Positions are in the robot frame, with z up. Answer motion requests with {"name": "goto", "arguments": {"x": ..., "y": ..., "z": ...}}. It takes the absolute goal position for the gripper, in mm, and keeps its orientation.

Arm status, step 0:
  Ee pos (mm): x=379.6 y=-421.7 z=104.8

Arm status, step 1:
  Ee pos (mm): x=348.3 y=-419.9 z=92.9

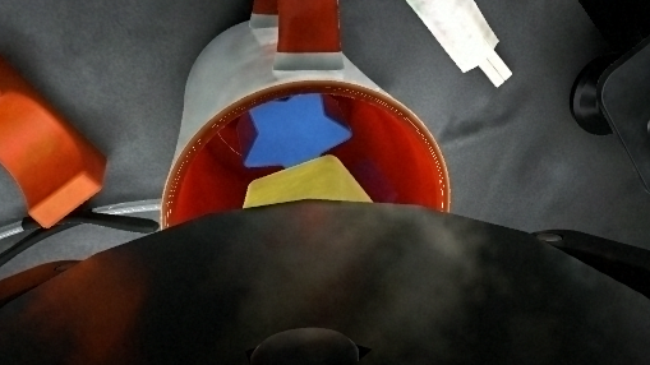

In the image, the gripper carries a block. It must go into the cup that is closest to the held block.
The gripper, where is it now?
x=348.3 y=-419.9 z=92.9
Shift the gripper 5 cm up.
{"name": "goto", "arguments": {"x": 348.3, "y": -419.9, "z": 142.9}}
